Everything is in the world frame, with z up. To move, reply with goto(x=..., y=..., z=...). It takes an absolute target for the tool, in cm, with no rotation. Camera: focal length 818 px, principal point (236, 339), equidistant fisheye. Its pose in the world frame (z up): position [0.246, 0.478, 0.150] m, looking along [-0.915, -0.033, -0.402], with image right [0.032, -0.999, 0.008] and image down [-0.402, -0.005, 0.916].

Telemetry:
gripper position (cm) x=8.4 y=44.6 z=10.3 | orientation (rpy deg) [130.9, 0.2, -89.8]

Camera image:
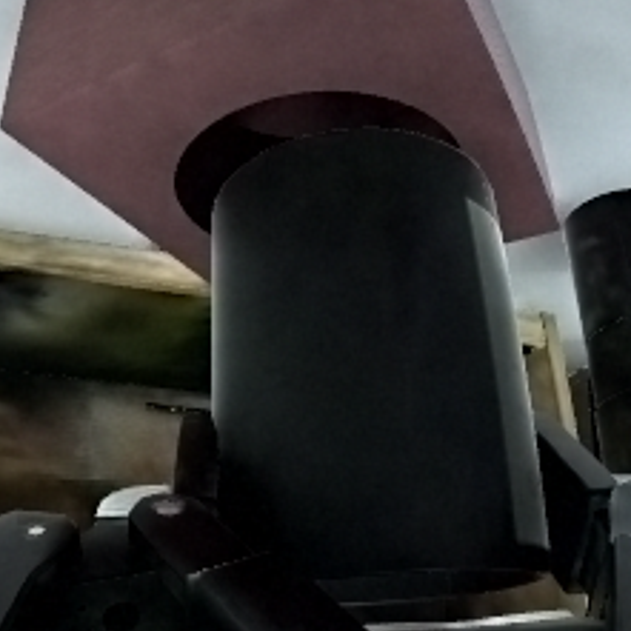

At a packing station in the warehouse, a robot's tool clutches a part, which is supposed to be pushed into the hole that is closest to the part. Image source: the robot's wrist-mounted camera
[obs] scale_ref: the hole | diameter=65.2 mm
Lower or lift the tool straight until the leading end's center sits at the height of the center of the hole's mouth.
goto(x=8.4, y=44.6, z=9.9)
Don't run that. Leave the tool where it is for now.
goto(x=8.4, y=44.6, z=10.3)
